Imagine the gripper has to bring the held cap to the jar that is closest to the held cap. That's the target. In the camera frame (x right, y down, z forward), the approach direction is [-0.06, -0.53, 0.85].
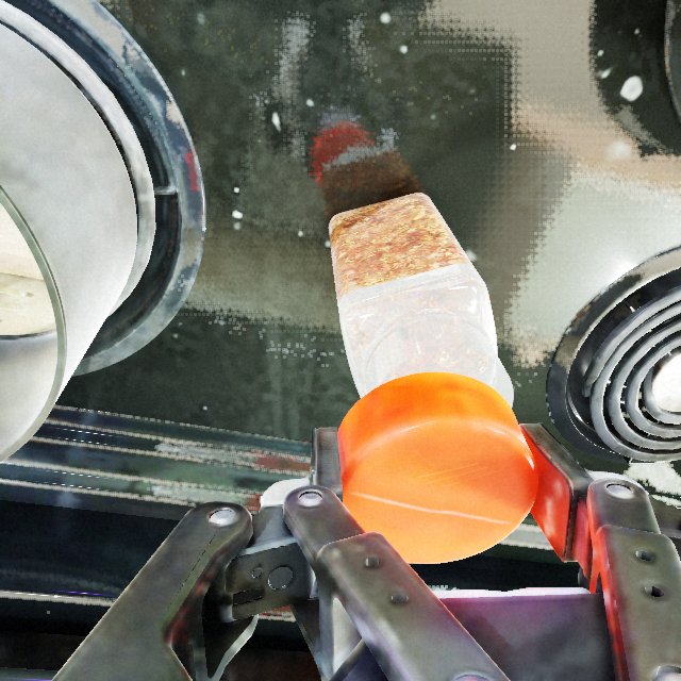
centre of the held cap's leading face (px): x=425, y=445
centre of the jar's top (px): x=442, y=408
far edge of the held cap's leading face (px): x=445, y=505
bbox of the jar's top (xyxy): [370, 348, 514, 461]
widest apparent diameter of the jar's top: 146 px
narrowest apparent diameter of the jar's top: 110 px
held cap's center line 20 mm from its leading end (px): x=437, y=495
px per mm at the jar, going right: 2.9
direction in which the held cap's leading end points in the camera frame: [-0.04, -0.52, 0.85]
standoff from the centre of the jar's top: 0.0238 m
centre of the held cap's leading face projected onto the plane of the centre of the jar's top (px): x=411, y=397
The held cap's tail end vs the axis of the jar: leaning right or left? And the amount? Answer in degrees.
left, 1°
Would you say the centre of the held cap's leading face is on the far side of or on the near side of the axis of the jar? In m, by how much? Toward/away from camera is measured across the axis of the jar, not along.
near side, 0.0087 m
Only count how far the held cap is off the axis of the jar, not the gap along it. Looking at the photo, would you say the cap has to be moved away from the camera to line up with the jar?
Yes
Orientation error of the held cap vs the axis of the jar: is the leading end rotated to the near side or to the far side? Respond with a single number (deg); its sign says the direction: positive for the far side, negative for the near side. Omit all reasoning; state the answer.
1
